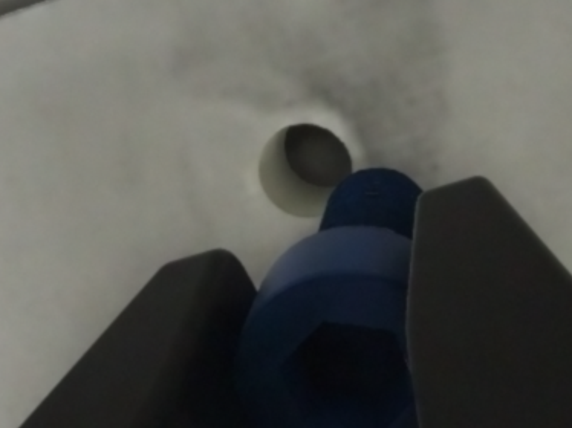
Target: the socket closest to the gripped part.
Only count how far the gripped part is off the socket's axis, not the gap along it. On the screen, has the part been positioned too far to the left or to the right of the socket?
It has been positioned too far to the right.

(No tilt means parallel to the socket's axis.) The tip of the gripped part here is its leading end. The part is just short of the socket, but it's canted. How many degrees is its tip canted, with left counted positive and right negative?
+2.2°

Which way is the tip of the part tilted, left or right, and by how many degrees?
Left, 2.2 degrees

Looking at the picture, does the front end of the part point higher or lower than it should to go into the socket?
higher
